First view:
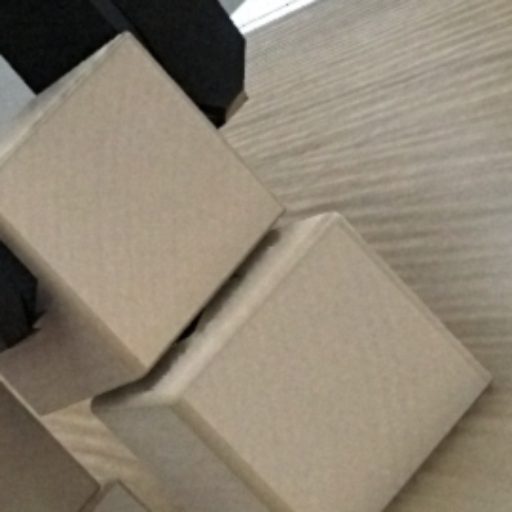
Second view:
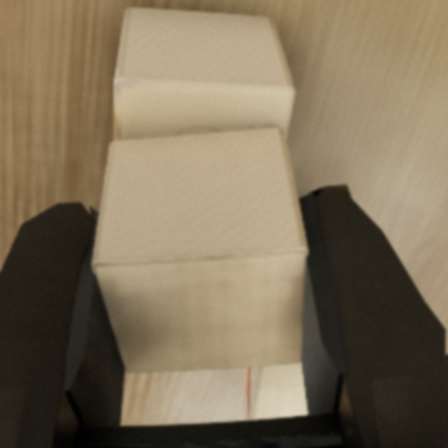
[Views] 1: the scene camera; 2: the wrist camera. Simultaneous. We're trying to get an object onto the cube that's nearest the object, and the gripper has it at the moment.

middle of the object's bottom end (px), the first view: x=161, y=316
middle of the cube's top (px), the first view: x=204, y=309
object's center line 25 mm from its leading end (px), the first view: x=26, y=171
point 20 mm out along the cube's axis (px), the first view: x=91, y=192
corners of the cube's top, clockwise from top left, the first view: x=238, y=234, x=336, y=205, x=163, y=398, x=81, y=406
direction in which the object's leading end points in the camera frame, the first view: [0.68, 0.71, 0.17]
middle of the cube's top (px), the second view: x=199, y=153
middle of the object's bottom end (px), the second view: x=204, y=196
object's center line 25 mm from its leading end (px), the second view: x=207, y=299
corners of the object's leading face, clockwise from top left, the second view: x=109, y=139, x=285, y=124, x=285, y=245, x=134, y=256
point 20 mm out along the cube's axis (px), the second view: x=204, y=231
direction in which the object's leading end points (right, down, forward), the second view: [0.00, -0.58, 0.81]
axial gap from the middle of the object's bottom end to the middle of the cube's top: 1 mm
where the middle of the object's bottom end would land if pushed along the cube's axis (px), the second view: x=203, y=191
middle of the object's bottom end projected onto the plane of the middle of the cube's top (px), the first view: x=169, y=324

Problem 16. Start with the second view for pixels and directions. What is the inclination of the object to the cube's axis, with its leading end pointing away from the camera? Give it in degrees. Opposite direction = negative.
0

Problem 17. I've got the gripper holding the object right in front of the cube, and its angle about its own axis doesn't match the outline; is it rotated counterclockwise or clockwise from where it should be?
It's rotated 10° counterclockwise from where it should be.

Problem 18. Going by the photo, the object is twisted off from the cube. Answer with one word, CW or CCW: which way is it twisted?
CCW

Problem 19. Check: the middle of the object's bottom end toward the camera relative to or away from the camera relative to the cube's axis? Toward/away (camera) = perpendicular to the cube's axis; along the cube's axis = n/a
away

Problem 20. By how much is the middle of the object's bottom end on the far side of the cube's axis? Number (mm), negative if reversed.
9

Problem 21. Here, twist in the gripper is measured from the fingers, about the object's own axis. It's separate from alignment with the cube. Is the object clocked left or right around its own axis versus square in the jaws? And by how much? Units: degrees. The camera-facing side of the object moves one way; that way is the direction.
0°
